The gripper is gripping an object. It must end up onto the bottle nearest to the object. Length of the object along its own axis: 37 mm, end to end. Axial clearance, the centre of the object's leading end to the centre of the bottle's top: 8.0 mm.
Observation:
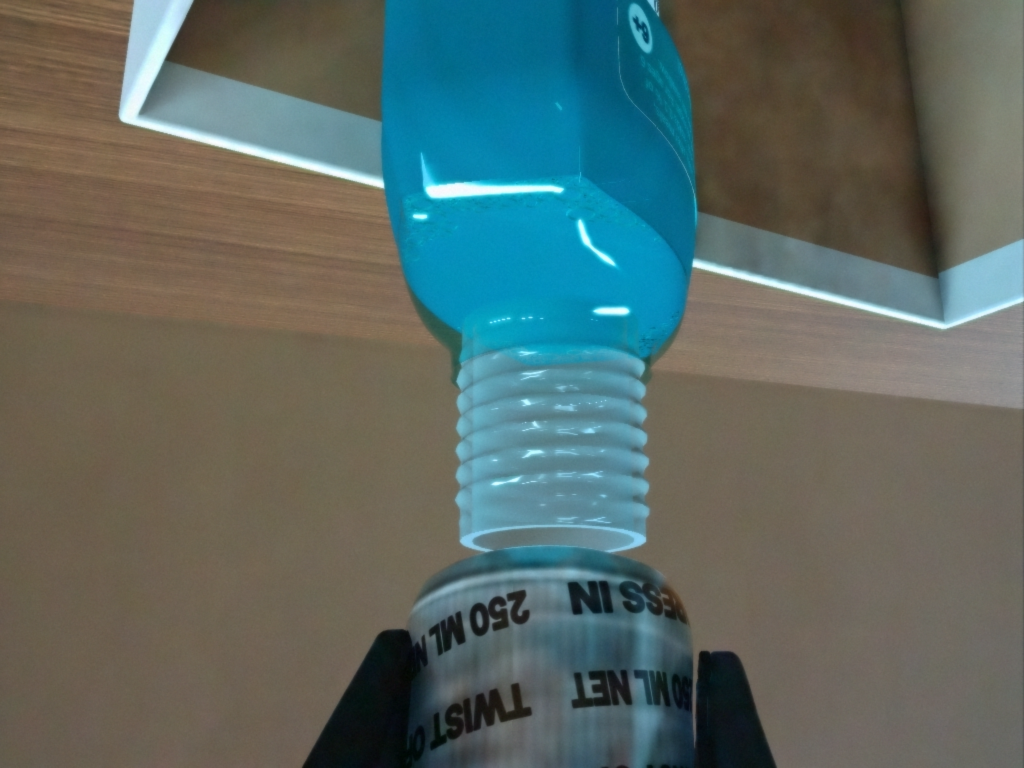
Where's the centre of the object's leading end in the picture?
(547,598)
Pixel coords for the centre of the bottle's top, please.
(553,541)
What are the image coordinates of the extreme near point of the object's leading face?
(546,540)
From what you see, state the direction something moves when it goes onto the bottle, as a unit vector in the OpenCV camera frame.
[0.00, -0.95, 0.30]
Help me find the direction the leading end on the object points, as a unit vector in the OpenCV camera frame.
[0.01, -0.83, 0.55]
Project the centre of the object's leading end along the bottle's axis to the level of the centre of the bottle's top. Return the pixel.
(546,531)
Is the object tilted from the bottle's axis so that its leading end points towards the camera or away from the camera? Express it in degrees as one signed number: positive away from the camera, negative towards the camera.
16
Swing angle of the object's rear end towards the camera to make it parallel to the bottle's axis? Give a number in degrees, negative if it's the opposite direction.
-16
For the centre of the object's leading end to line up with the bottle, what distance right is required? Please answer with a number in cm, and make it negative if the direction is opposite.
0.1
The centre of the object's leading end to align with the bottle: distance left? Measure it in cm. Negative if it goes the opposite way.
-0.1
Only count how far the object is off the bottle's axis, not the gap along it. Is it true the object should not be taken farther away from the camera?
No
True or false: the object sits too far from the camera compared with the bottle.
False
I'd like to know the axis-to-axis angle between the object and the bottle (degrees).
16 degrees
